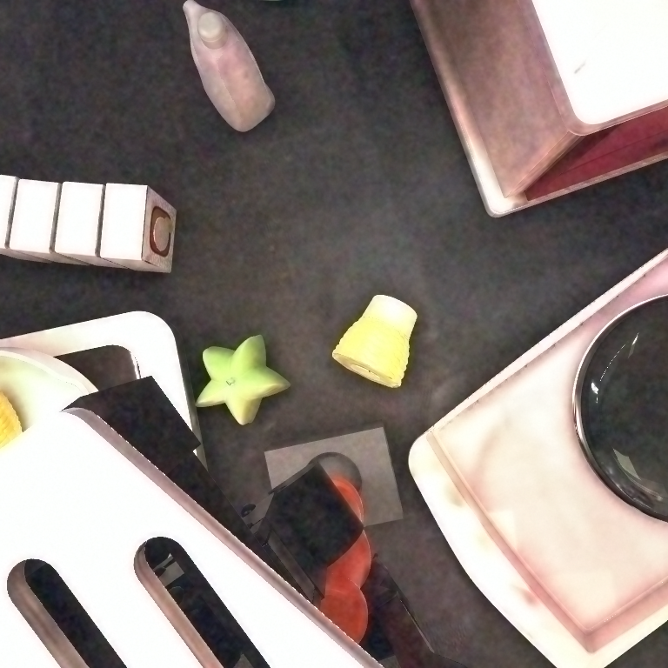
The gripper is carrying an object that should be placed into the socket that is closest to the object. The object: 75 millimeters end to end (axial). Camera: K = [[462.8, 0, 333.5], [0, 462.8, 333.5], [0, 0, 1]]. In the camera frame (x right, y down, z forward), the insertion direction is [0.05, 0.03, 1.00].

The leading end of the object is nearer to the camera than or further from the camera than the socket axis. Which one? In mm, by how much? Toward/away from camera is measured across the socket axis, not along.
0 mm
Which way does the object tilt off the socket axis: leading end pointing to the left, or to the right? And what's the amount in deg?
4° left
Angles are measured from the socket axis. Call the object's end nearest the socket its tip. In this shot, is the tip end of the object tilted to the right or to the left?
It's tilted to the left.
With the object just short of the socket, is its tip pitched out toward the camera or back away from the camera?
Out toward the camera
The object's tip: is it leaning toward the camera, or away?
toward
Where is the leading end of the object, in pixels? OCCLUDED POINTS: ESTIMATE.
(328, 507)
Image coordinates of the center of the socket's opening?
(331, 483)
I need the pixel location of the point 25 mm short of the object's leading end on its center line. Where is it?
(328, 535)
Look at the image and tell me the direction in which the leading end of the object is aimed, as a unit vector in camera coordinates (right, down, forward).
[-0.01, -0.04, 1.00]
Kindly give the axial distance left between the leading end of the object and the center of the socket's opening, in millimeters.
35
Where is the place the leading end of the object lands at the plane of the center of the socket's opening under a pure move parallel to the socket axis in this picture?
(332, 484)
